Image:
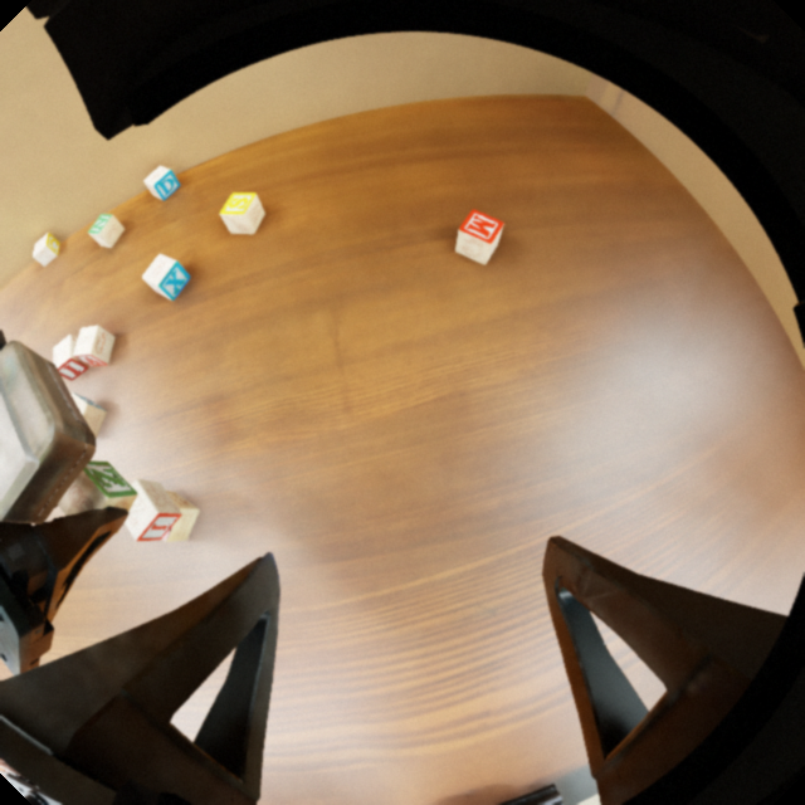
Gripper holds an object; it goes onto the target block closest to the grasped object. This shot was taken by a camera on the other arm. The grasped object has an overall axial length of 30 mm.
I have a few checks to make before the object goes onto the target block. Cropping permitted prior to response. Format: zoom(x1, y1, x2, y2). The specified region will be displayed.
zoom(60, 410, 220, 570)
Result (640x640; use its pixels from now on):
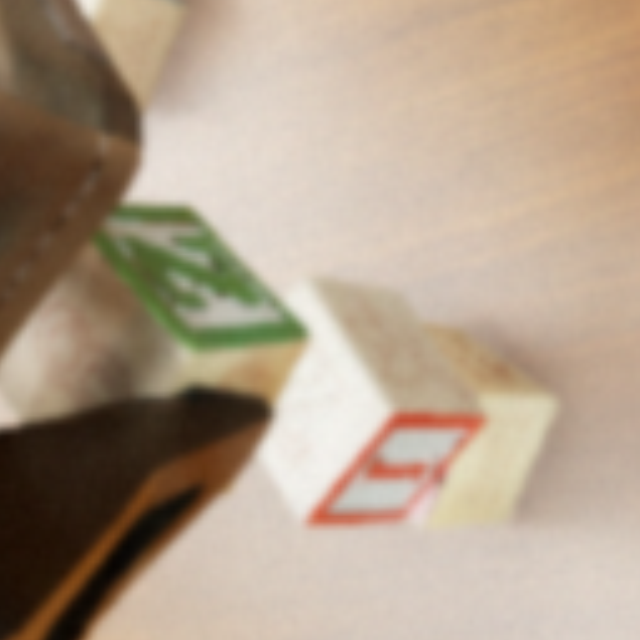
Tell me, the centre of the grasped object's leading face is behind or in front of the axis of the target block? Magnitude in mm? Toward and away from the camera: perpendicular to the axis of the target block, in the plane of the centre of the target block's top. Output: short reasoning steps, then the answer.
Leading end at [209, 349], target block at [299, 400]
Gap along the axis ≈ 31.6 mm
Pushed straight on, it lands at [335, 362]
Its miss has a component of 35.6 px toward the viewer
Scale that way ≈ 4.34 px/mm
Offset = 35.6 / 4.34 = 8.2 mm
Answer: in front, 8.2 mm
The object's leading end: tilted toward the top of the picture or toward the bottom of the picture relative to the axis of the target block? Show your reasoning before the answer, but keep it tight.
Leading end at [209, 349]
30 mm back along its center line: [80, 362]
If it were straight, that would be at [65, 330]
The difference has a component of 29.9 px toward the bottom of the picture
At about 7.68 px/mm, that's 29.9 / 7.68 = 3.9 mm
Its rear end leans asin(3.9 / 30) = 7° that way, so its leading end points toward the top of the picture
Answer: up
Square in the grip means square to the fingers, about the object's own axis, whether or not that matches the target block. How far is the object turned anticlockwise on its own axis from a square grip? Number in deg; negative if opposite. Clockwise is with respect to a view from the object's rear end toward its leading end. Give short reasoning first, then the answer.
Across its leading end, its midline runs from [171, 425] to [251, 269]
Square in the fingers, that would run from [162, 414] to [260, 280]
So it's rolled about 9° anticlockwise
Answer: +9
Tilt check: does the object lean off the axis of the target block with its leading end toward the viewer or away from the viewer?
away
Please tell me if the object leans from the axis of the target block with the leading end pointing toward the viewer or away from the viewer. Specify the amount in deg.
away, 6°
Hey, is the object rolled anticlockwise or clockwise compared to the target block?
anticlockwise
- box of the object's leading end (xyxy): [112, 203, 317, 493]
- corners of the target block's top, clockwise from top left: [303, 271], [395, 414], [301, 528], [213, 385]
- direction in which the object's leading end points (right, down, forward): [-0.09, 0.15, 0.98]
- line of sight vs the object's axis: 39°
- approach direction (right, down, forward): [0.01, 0.27, 0.96]
